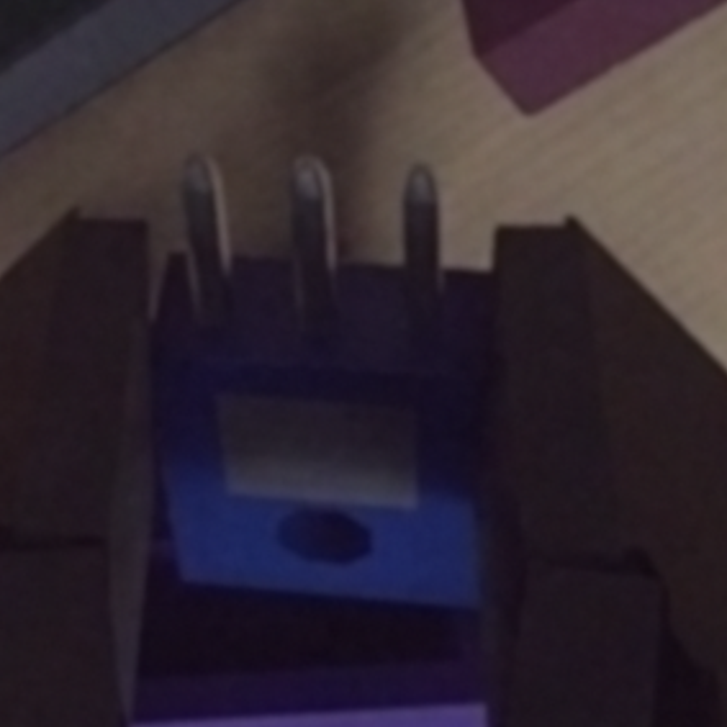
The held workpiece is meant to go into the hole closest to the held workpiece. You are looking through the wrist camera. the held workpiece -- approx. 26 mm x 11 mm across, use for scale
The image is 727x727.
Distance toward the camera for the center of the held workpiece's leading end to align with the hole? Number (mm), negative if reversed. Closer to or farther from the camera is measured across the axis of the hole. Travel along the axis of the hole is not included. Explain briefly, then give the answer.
Leading end at x=336, y=543, hole at x=272, y=600
Gap along the axis ≈ 1.0 mm
Pushed straight in, it lands at x=336, y=551
Its miss has a component of 46.9 px away from the camera
Scale that way ≈ 8.61 px/mm
Offset = 46.9 / 8.61 = 5.4 mm
Answer: 5.4
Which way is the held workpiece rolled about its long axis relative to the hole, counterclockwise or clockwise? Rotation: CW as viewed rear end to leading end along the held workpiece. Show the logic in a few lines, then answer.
Across its leading end, its midline runs from x=189, y=530 to x=487, y=556
Matched to the hole, that would run from x=188, y=555 to x=486, y=531
So it's rolled about 12° clockwise
Answer: clockwise
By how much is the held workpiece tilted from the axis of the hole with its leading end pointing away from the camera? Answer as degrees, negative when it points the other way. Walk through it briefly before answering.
If it were straight, the held workpiece would be seen about 42° from end-on
It's seen about 34° from end-on
Its rear end leans 42 - 34 = 8° toward the camera, so its leading end points away from the camera
Answer: 8
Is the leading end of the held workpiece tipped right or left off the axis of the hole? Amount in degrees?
right, 1°
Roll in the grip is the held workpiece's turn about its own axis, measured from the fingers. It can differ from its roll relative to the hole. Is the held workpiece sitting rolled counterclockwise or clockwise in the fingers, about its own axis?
clockwise
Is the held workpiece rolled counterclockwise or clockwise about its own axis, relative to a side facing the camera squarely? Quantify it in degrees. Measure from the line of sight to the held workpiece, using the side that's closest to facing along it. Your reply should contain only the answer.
clockwise, 10°
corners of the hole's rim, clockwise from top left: x=94, y=545, x=441, y=521, x=463, y=659, x=96, y=682
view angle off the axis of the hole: 41°
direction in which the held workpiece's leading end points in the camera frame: [0.15, 0.62, 0.77]
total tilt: 8°
